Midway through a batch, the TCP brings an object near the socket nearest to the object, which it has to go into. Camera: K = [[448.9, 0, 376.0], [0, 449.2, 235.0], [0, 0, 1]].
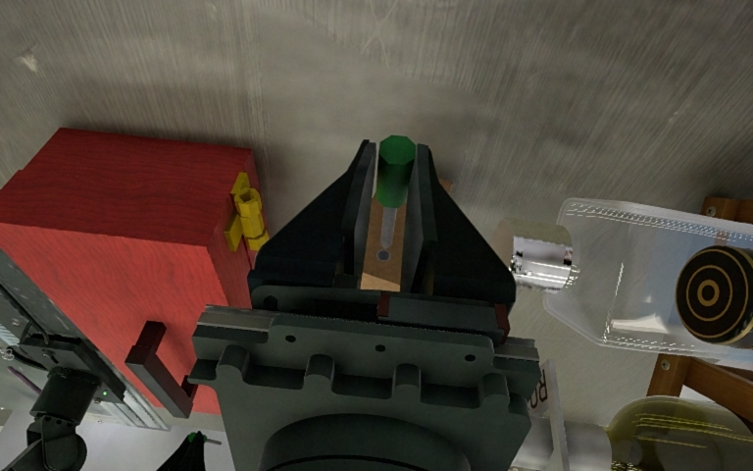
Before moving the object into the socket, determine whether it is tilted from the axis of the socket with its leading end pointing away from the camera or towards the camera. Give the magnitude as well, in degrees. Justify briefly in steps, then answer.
If it were straight, the object would be seen about 38° from end-on
It's seen about 28° from end-on
Its tail end leans 38 - 28 = 10° towards the camera, so its leading end points away from the camera
Answer: Away, 10°
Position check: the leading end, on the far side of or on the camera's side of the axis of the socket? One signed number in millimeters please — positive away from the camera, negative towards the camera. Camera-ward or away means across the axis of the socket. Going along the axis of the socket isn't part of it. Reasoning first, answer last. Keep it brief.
Leading end at x=385, y=246, socket at x=383, y=255
Gap along the axis ≈ 16.9 mm
Pushed straight in, it lands at x=383, y=265
Its miss has a component of 9.6 px towards the camera
Scale that way ≈ 1.45 px/mm
Offset = 9.6 / 1.45 = 6.6 mm
Answer: -6.6
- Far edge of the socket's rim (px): x=384, y=250
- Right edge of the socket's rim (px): x=389, y=256
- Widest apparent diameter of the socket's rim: 12 px
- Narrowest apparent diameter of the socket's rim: 10 px
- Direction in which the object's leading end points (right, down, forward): [-0.04, 0.48, 0.87]
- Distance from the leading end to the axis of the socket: 6.7 mm
